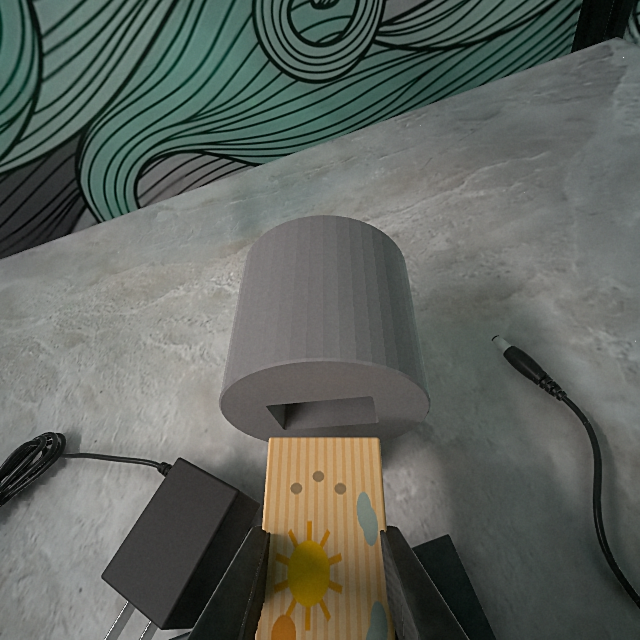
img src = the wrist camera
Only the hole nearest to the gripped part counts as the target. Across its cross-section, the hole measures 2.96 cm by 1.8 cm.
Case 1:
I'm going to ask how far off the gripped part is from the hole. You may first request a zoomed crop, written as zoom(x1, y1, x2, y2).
zoom(80, 250, 470, 640)
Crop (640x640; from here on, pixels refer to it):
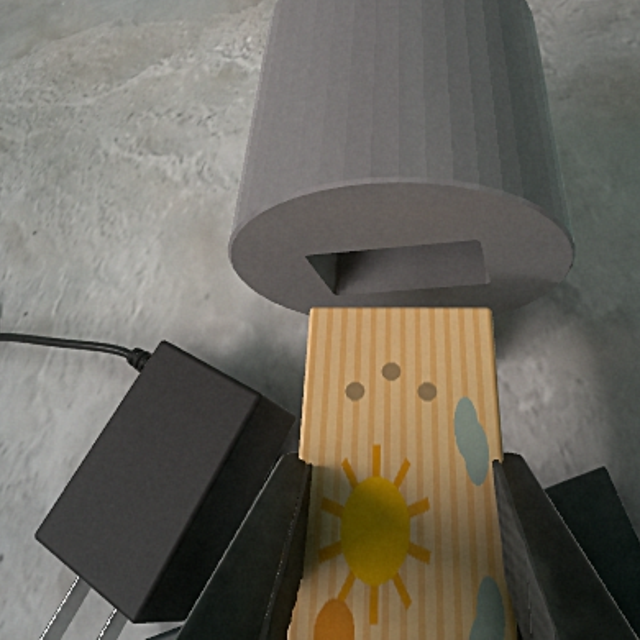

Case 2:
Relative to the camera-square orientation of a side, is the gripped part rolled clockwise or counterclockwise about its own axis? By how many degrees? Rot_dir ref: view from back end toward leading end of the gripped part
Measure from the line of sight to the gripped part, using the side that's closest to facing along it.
0 degrees

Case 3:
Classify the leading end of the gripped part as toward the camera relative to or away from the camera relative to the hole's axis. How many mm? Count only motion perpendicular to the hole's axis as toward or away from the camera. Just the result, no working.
0 mm

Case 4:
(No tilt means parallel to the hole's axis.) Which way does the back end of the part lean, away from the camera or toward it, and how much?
Away from the camera, 5 degrees.

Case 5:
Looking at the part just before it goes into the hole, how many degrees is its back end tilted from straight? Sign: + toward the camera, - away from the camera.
-5°

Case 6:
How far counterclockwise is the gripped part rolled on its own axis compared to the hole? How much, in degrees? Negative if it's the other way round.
-12

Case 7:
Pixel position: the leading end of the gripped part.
[400, 320]

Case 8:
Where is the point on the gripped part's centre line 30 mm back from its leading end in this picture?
[401, 536]

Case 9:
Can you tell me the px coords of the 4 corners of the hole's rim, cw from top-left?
[303, 255], [479, 239], [490, 283], [334, 295]

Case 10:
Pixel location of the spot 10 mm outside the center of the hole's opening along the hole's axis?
[400, 326]

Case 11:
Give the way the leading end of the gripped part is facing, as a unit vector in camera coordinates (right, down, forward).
[0.01, -0.84, 0.54]

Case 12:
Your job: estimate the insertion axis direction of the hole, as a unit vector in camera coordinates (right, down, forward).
[0.01, -0.79, 0.61]

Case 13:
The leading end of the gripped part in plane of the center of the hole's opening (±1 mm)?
No

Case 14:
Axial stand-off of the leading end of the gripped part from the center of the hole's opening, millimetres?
9 mm

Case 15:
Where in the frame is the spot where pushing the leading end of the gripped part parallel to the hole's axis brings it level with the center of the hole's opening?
[400, 269]
